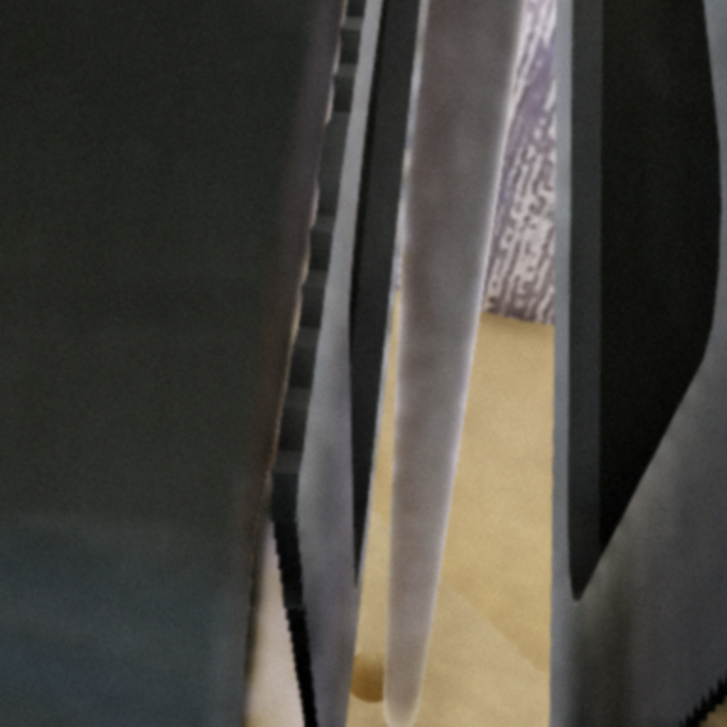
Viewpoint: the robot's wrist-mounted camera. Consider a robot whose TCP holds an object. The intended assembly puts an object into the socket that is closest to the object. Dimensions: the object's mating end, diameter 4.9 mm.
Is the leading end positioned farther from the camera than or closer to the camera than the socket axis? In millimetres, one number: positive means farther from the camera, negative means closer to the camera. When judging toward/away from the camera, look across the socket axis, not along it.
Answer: -9.0

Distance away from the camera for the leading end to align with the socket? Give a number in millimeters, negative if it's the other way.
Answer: 9.0

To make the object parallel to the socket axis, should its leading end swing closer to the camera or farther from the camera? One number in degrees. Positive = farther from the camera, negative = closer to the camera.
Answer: -11.7

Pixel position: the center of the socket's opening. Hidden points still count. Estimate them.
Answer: x=373, y=676

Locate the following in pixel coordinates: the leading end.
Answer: x=400, y=715

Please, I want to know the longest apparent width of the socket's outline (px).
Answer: 58

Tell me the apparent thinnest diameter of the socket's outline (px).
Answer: 51

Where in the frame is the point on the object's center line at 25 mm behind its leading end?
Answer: x=408, y=632

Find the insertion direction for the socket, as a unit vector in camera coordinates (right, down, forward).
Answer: [-0.04, 0.74, 0.68]

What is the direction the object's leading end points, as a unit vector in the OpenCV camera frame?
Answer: [-0.03, 0.58, 0.81]

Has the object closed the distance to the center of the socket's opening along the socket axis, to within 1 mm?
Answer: no

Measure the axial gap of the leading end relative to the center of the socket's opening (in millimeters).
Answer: 7.6

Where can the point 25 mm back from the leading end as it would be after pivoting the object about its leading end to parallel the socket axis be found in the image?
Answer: x=411, y=585
